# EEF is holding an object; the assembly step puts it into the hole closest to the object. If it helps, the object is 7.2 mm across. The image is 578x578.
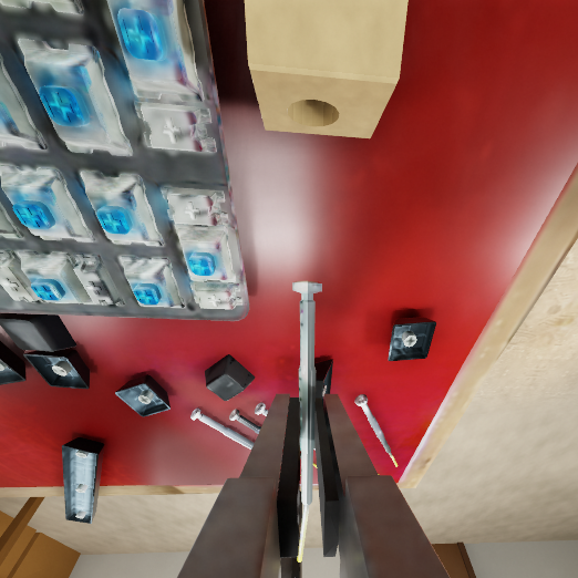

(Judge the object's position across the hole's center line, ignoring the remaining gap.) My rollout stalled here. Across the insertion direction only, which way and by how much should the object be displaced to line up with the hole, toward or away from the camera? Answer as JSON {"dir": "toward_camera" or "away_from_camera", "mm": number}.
{"dir": "away_from_camera", "mm": 8.9}
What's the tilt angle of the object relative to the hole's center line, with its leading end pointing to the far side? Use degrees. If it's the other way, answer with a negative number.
2.6
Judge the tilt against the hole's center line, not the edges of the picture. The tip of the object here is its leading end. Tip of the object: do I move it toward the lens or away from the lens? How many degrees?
Toward the lens, 2.6°
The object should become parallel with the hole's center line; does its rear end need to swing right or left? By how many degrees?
0.3 degrees right
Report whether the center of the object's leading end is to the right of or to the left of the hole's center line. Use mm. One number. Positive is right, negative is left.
-0.8
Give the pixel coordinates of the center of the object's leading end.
x=307, y=281
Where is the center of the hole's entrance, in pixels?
x=313, y=114
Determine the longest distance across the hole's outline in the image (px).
52
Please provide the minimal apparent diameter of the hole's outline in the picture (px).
27
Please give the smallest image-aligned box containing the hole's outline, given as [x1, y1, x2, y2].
[287, 99, 339, 126]
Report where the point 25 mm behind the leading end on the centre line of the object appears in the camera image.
x=305, y=382
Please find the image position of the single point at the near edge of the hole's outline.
x=313, y=99
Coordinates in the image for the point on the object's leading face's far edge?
x=307, y=281
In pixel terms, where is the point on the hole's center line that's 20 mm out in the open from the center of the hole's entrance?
x=311, y=227
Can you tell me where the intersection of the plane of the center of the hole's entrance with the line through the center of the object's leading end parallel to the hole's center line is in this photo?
x=309, y=88
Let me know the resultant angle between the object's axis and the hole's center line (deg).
2.6
